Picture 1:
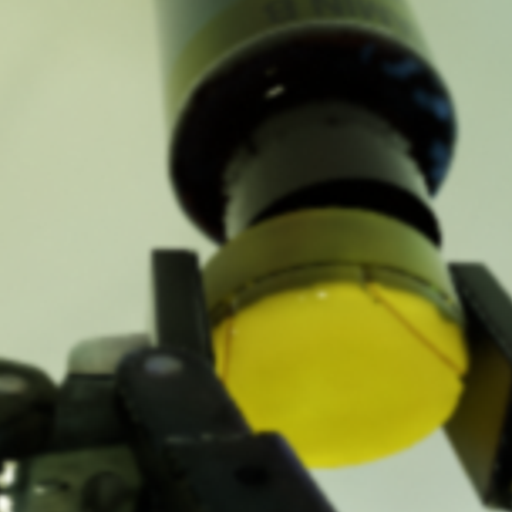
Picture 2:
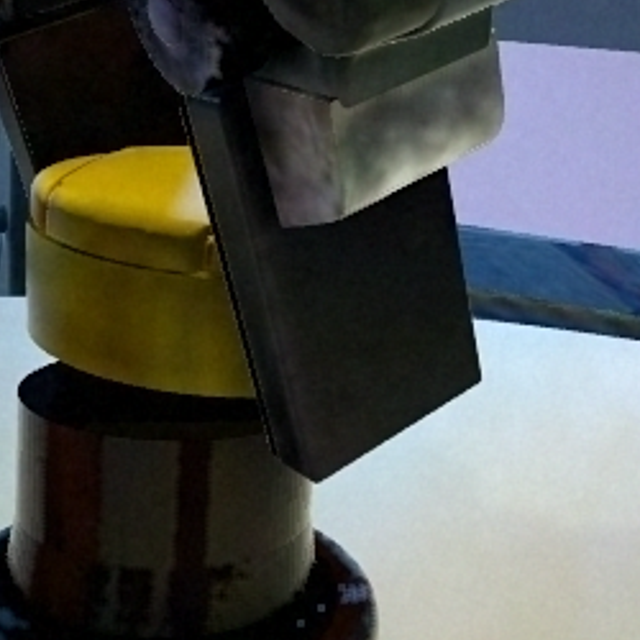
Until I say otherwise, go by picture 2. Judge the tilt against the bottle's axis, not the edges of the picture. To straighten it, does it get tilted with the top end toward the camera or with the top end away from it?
Top away
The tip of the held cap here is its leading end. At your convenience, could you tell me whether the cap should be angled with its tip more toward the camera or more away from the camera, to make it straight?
Toward
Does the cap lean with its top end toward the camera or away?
toward
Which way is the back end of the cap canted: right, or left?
It's canted right.
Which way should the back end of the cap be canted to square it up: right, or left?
It should be canted left.
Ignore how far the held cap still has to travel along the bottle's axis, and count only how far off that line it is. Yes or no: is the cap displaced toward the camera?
Yes
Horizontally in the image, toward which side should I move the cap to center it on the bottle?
The left.
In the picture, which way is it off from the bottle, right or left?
right
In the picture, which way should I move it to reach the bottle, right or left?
left
